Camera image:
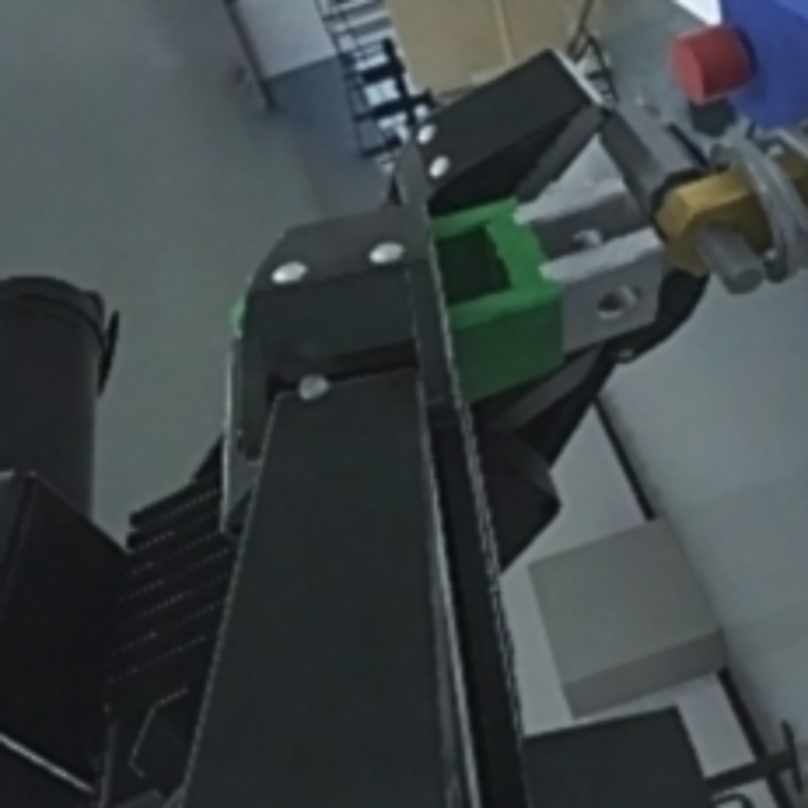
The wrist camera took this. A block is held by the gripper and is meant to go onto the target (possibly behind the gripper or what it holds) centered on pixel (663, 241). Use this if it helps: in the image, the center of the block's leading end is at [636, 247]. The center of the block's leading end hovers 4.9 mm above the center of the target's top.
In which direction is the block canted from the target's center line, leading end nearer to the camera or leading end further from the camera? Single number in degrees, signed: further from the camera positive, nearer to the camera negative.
7

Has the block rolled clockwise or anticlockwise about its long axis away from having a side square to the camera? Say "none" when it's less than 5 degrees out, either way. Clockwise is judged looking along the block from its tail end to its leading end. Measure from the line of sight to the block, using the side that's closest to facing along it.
anticlockwise

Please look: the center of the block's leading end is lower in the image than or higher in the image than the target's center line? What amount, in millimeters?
higher, 0.6 mm

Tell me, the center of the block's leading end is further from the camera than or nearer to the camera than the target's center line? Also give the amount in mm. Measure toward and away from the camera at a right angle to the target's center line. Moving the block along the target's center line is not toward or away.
Hard to tell from this view: probably between 2.0 mm nearer and 10.0 mm further. I'd look again from closer, or from another side.
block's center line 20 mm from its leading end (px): [544, 279]
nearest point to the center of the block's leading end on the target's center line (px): [639, 249]
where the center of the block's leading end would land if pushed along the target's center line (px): [659, 239]
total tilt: 7 degrees
